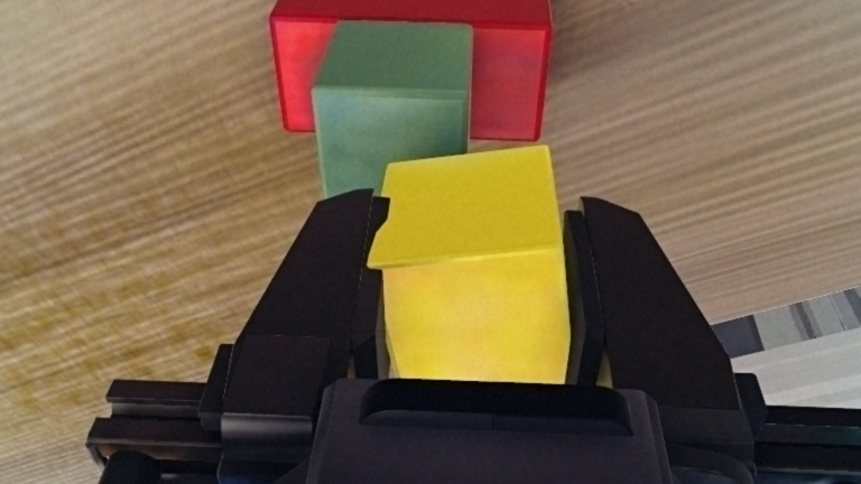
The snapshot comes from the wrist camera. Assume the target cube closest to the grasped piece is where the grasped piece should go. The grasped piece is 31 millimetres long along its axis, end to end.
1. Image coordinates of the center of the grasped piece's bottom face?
[476, 219]
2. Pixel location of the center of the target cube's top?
[391, 158]
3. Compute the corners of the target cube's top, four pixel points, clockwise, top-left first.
[308, 87], [469, 92], [465, 221], [323, 215]
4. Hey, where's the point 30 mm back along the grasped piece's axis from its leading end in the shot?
[475, 328]
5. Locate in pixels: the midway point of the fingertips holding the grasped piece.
[477, 242]
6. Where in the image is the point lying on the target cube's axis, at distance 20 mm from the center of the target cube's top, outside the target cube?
[378, 223]
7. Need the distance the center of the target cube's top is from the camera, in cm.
14.8 cm
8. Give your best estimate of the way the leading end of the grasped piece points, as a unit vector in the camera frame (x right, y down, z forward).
[0.06, -0.58, 0.81]
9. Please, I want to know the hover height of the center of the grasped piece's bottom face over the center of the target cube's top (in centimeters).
0.99 cm
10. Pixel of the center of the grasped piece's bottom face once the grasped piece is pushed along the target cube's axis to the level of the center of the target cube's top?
[477, 188]
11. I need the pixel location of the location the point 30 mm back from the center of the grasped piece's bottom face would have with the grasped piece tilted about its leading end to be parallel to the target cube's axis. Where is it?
[472, 338]
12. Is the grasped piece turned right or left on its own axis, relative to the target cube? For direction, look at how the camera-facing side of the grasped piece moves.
Left
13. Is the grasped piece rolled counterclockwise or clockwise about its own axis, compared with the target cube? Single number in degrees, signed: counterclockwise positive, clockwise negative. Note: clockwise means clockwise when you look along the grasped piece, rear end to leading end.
10
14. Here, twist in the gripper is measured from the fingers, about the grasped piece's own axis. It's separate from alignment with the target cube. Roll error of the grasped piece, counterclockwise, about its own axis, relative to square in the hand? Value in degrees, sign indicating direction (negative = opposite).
9
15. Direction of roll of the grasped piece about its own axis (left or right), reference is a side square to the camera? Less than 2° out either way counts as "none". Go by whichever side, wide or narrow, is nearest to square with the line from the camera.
Left
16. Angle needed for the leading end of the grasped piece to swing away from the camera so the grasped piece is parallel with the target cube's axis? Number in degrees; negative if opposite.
-4
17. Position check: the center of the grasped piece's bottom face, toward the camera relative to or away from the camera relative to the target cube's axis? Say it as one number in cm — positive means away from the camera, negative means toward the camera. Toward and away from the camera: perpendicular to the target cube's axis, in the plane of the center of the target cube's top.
0.49
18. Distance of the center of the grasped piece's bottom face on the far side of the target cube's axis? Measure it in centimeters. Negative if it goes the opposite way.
0.49
